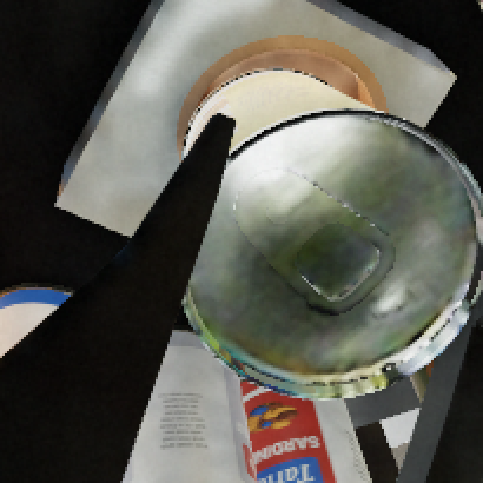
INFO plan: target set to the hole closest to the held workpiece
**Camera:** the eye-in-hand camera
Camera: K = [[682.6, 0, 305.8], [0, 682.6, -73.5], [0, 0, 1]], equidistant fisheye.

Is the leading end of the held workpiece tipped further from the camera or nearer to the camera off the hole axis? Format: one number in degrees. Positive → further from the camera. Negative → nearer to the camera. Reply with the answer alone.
+19

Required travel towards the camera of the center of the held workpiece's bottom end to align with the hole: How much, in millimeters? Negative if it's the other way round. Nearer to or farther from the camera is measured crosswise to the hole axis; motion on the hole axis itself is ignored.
+0.4

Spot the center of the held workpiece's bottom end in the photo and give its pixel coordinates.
(275, 158)

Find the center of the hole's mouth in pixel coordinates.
(285, 135)

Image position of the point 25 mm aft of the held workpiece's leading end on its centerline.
(287, 179)

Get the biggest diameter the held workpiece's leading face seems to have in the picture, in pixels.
184 px

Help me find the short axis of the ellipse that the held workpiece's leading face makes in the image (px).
176 px

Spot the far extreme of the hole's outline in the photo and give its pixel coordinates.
(307, 206)

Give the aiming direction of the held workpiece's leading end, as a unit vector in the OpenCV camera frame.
[-0.17, 0.13, 0.98]

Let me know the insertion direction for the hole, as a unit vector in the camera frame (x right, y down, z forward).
[-0.19, -0.20, 0.96]

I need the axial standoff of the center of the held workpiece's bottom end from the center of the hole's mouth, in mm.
10.2 mm

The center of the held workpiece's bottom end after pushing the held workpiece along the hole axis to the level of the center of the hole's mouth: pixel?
(270, 141)

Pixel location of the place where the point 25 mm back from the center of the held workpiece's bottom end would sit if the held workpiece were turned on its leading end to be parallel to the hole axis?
(290, 208)
